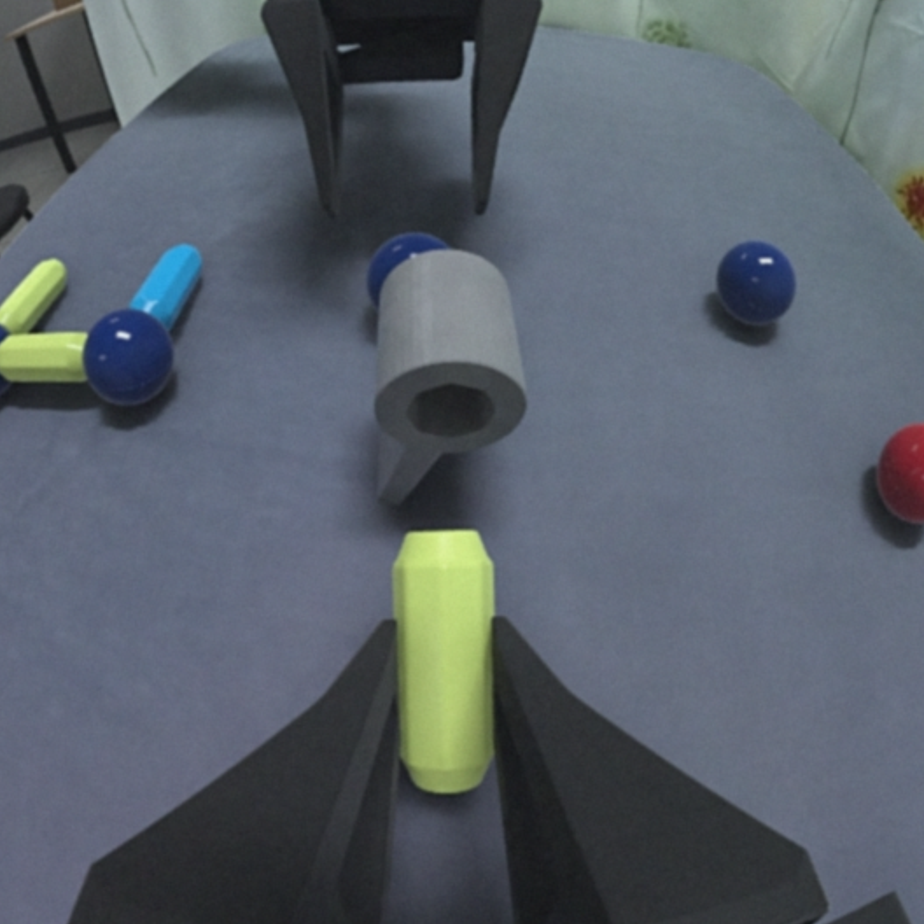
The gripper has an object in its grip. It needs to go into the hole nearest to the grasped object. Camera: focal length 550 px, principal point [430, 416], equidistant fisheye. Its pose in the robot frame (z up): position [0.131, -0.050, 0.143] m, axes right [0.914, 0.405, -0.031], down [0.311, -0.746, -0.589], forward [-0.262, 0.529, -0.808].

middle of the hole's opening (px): [450, 412]
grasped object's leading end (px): [441, 531]
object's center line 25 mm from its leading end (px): [445, 658]
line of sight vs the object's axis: 89°
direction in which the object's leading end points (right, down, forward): [-0.02, -0.97, 0.22]
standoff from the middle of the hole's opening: 28.7 mm
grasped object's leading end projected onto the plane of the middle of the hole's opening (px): [437, 412]
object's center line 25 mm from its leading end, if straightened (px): [446, 659]
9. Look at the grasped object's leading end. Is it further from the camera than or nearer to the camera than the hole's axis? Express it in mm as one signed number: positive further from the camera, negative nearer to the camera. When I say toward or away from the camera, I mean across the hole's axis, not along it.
-0.2
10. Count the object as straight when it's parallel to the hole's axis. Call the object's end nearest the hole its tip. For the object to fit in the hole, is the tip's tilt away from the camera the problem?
No
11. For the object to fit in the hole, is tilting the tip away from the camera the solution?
Yes
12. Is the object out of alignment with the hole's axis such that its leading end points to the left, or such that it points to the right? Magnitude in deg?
1° right
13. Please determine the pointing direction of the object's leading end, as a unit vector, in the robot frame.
[-0.38, 0.84, 0.39]
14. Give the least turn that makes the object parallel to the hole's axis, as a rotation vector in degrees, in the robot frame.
[-21, -10, 0]
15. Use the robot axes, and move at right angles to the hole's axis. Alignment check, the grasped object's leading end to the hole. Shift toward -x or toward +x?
+x
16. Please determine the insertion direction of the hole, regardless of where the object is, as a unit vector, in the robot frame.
[-0.42, 0.91, 0.00]
